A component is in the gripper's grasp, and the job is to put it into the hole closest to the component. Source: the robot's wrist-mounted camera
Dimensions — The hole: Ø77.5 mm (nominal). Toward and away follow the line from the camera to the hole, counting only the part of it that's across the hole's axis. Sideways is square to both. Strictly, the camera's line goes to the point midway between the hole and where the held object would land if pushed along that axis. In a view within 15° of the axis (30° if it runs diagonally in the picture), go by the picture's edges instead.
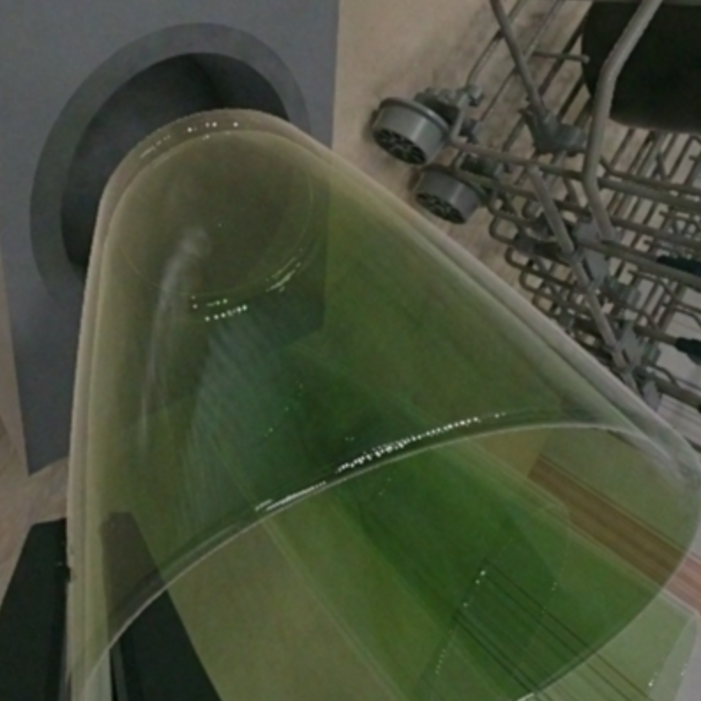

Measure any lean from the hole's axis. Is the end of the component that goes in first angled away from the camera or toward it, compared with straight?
away

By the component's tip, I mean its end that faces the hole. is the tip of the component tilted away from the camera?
yes

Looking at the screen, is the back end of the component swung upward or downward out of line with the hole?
downward

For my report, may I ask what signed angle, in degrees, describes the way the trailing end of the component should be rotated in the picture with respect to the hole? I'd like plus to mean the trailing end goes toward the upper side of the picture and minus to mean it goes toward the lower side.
+21°
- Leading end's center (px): (215, 213)
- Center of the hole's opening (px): (192, 191)
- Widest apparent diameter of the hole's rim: 282 px
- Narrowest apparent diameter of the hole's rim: 216 px
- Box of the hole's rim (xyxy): [61, 52, 294, 320]
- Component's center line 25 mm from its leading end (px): (244, 278)
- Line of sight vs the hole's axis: 40 degrees
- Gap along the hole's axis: 1.23 cm
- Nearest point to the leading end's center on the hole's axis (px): (219, 205)
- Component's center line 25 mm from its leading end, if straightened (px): (281, 251)
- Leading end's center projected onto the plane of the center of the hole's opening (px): (189, 198)
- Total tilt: 24 degrees
